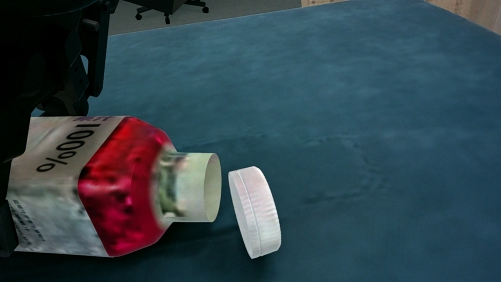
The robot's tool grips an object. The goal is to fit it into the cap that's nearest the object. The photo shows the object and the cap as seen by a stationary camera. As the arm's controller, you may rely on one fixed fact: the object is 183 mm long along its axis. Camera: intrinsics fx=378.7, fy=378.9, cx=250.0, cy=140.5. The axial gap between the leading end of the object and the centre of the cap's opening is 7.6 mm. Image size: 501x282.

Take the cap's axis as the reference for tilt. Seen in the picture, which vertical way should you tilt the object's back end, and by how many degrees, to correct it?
Down, 16°

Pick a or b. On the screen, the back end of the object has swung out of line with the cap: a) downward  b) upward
b
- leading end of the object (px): (214, 187)
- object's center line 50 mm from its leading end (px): (119, 185)
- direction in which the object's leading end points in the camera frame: [0.98, 0.00, -0.18]
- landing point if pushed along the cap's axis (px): (229, 183)

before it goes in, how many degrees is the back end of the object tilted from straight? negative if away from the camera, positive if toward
-18°
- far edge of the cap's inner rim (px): (236, 213)
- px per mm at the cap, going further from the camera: 0.2
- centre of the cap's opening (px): (240, 214)

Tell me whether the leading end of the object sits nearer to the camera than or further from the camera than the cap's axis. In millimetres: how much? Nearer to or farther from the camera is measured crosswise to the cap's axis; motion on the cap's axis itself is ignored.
Can't tell exactly from this view: probably between 10.0 mm further and 28.0 mm further. I'd look again from closer, or from another side.
